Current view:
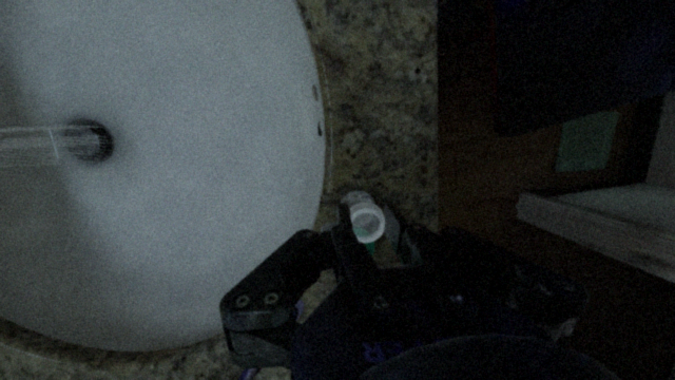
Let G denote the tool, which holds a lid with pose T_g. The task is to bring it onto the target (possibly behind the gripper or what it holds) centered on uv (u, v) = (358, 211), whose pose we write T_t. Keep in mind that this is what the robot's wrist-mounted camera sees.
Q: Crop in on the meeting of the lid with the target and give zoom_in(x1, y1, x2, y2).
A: zoom_in(300, 160, 410, 270)
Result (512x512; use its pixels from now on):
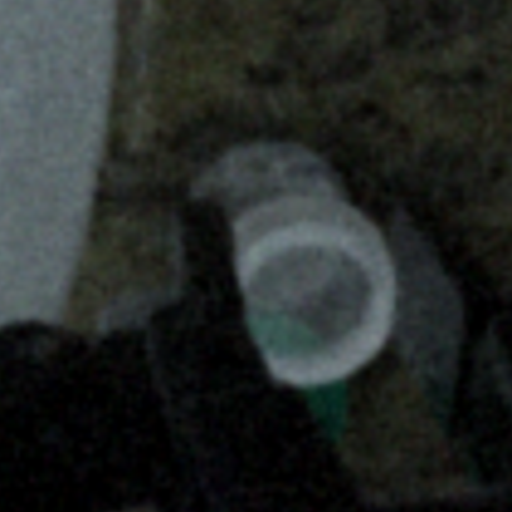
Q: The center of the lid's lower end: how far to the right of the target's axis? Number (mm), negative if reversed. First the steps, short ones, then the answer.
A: Leading end at (298, 281), target at (273, 238)
Gap along the axis ≈ 8.7 mm
Pushed straight on, it lands at (286, 263)
Its miss has a component of 13.7 px to the right
Scale that way ≈ 5.56 px/mm
Offset = 13.7 / 5.56 = 2.5 mm
Answer: 2.5
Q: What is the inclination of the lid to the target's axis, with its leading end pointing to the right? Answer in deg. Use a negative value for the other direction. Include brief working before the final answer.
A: Leading end at (298, 281)
10 mm back along its center line: (309, 311)
If it were straight, that would be at (313, 304)
The difference has a component of 4.0 px to the left
At about 6.1 px/mm, that's 4.0 / 6.1 = 0.7 mm
Its tail end leans asin(0.7 / 10) = 4° that way, so its leading end points to the right
Answer: 4
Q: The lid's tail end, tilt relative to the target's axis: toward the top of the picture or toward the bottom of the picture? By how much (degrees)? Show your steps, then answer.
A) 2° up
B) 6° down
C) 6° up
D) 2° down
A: Leading end at (298, 281)
10 mm back along its center line: (309, 311)
If it were straight, that would be at (313, 304)
The difference has a component of 6.6 px toward the bottom of the picture
At about 5.88 px/mm, that's 6.6 / 5.88 = 1.1 mm
Its tail end leans asin(1.1 / 10) = 6° that way, so its leading end points toward the top of the picture
Answer: B
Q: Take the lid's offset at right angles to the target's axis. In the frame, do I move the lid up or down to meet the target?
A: up
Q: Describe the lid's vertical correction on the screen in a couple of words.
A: Move it up
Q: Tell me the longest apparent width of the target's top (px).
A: 154
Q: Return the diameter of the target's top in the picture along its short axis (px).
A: 142
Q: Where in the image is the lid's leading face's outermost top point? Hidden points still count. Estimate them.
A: (303, 194)
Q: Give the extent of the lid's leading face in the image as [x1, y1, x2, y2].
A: [205, 195, 391, 363]
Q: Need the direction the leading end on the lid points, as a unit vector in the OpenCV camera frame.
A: [-0.06, -0.35, 0.94]
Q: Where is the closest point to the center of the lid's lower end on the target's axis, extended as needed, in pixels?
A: (285, 255)
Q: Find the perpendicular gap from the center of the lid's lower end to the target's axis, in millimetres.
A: 5.4
